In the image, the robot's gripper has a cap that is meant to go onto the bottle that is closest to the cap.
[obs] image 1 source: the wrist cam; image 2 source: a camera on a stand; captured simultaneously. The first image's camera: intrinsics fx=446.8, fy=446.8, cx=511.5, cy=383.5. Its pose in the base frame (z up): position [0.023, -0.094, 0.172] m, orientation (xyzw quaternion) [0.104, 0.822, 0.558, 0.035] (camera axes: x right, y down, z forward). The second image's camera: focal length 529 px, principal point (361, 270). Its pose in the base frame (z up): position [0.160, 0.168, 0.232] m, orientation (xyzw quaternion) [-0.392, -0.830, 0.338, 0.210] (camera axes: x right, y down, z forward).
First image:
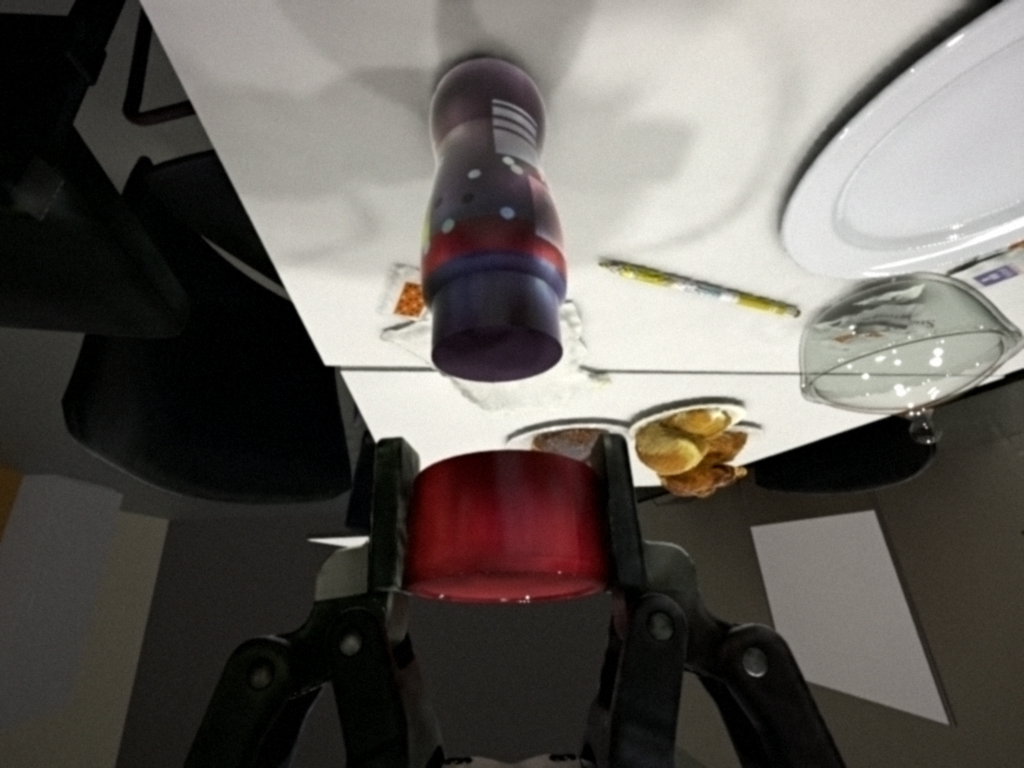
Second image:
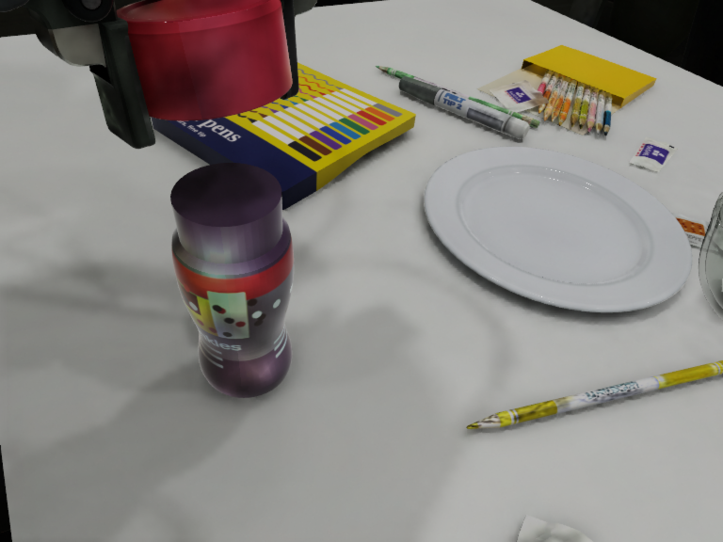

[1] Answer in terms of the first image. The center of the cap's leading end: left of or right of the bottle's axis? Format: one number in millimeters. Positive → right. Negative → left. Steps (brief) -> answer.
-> Leading end at (506, 485), bottle at (497, 358)
Gap along the axis ≈ 40.1 mm
Pushed straight on, it lands at (499, 357)
Its miss has a component of 1.5 px right
Scale that way ≈ 3.15 px/mm
Offset = 1.5 / 3.15 = 0.5 mm
Answer: 0.5
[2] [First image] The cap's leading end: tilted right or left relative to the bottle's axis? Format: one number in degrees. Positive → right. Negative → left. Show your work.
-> Leading end at (506, 485)
20 mm back along its center line: (506, 560)
If it were straight, that would be at (510, 561)
The difference has a component of 3.8 px left
At about 3.8 px/mm, that's 3.8 / 3.8 = 1.0 mm
Its rear end leans asin(1.0 / 20) = 3° that way, so its leading end points right
Answer: 3
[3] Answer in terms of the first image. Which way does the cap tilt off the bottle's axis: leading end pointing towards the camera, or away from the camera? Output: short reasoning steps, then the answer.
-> If it were straight, the cap would be seen about 81° from end-on
It's seen about 70° from end-on
Its rear end leans 81 - 70 = 11° towards the camera, so its leading end points away from the camera
Answer: away
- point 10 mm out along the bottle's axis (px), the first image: (499, 387)
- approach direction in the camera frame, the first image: [-0.06, -0.93, 0.37]
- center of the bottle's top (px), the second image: (227, 191)
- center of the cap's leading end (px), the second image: (217, 91)
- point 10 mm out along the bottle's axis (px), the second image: (225, 169)
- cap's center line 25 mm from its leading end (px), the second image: (198, 9)
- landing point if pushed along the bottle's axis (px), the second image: (228, 191)
